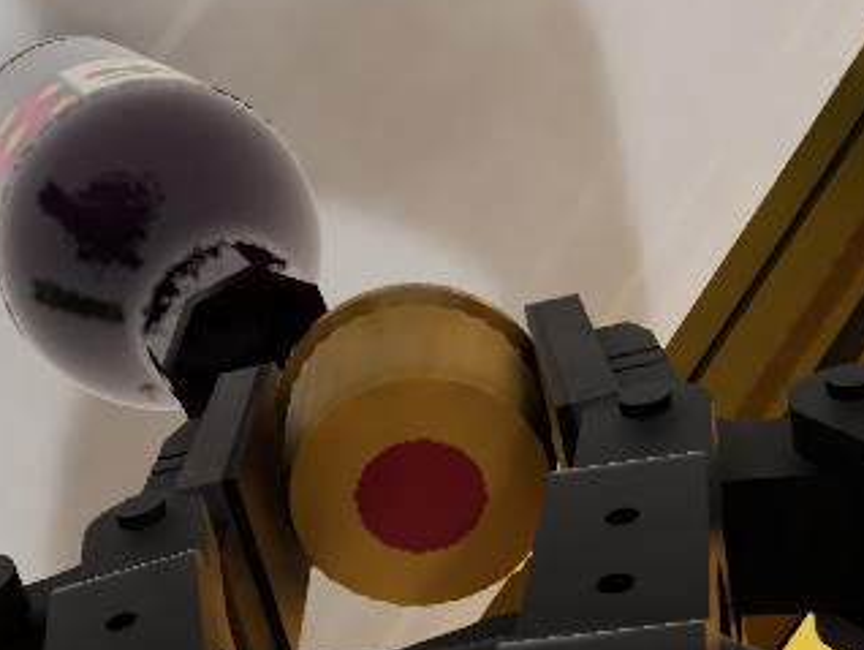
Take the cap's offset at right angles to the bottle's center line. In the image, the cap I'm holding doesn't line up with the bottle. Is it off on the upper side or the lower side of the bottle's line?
upper
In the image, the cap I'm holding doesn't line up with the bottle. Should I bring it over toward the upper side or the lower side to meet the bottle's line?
lower
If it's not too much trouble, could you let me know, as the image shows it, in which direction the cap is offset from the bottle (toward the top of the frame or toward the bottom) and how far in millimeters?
Toward the top of the frame, 1.8 mm
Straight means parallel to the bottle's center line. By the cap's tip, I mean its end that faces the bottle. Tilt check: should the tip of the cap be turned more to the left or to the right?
left
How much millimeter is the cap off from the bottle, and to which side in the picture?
11.4 mm to the right
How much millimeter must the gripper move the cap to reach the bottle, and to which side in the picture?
11.4 mm to the left
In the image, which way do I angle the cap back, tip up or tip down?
Tip down
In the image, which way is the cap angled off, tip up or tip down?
Tip up
